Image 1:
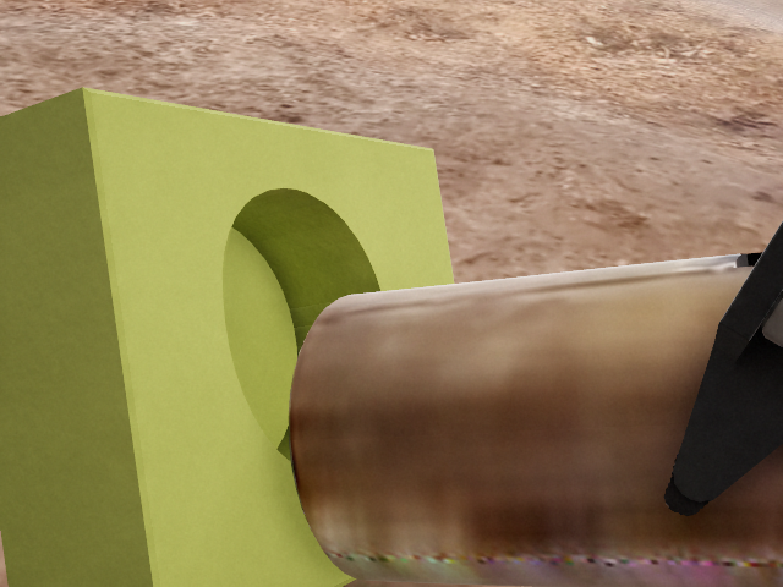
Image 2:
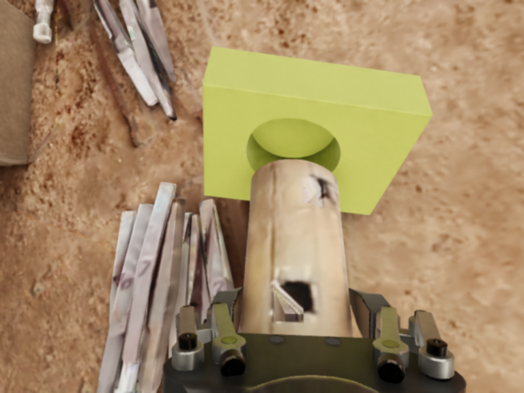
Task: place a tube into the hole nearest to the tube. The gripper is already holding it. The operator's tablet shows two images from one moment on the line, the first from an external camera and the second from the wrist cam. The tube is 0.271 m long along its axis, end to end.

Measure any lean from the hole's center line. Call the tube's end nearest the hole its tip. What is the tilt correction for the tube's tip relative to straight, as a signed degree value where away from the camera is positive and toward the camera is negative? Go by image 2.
+4°
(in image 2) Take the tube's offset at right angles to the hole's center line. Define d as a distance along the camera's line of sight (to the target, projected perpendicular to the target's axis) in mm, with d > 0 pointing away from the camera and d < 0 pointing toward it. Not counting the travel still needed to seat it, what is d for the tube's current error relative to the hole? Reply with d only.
26.4
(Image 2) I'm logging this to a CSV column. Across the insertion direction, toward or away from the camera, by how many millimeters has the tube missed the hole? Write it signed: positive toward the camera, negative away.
-26.4
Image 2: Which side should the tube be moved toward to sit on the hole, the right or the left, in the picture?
left
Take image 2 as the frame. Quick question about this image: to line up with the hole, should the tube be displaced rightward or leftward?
It should be displaced leftward.
